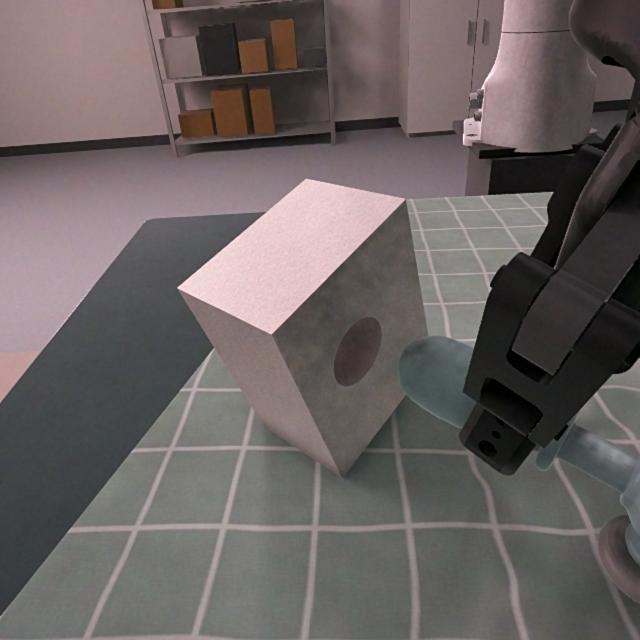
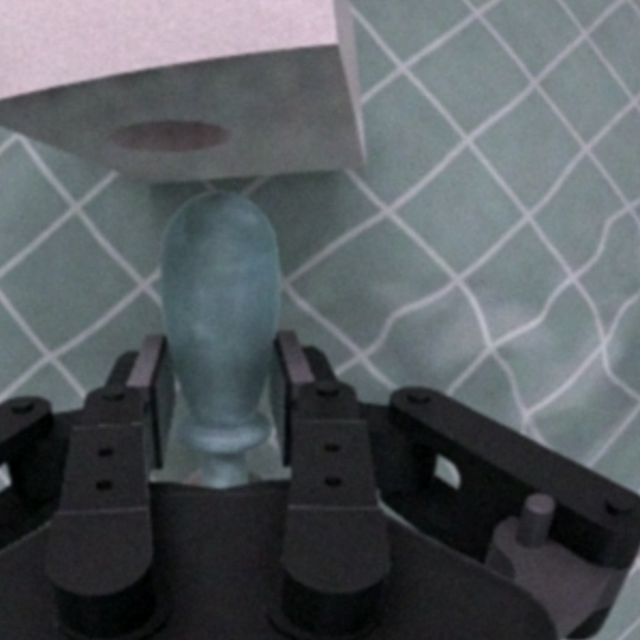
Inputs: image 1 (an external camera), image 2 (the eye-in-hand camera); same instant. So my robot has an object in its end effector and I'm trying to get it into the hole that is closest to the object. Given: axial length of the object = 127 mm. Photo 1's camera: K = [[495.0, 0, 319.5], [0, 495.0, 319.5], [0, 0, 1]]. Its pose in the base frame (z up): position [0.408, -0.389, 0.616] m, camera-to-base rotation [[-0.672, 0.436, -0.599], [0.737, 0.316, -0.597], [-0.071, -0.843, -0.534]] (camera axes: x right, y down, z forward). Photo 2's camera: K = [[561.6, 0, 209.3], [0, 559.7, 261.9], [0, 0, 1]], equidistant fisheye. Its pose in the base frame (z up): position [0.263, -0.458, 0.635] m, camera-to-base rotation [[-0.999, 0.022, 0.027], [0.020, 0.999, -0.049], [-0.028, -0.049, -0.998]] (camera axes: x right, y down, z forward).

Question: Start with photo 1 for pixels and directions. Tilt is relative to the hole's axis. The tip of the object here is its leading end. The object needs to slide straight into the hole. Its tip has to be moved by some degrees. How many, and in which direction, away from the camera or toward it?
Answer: 5 degrees, away from the camera.
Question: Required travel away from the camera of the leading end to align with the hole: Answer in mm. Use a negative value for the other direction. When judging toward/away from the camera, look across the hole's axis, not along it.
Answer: -10.7
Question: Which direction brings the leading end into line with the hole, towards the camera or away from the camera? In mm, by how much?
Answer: Towards, 10.7 mm
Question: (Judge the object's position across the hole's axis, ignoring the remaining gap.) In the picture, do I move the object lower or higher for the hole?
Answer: Move it lower in the picture.
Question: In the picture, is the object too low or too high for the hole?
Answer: It's too high in the picture.
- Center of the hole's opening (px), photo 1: (358, 351)
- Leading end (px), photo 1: (403, 354)
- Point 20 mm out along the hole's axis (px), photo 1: (398, 369)
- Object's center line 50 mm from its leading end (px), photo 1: (515, 414)
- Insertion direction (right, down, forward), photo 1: [-0.74, -0.32, 0.60]
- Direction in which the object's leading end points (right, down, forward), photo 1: [-0.74, -0.41, 0.53]
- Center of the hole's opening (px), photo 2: (169, 137)
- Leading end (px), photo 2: (217, 190)
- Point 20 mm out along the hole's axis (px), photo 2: (170, 211)
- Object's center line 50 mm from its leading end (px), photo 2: (222, 376)
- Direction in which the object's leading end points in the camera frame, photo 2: [-0.03, -1.00, -0.06]
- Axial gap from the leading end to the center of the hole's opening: 14.3 mm
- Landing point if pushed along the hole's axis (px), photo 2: (216, 138)
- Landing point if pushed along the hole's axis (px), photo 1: (376, 342)
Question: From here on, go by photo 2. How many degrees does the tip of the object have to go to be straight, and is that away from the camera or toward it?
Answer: 7°, away from the camera
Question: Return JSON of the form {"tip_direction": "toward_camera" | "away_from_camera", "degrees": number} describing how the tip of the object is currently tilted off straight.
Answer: {"tip_direction": "toward_camera", "degrees": 7}
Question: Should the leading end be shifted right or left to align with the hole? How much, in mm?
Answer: Left, 12.4 mm
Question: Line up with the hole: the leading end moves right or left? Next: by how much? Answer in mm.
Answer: Left, 12.4 mm
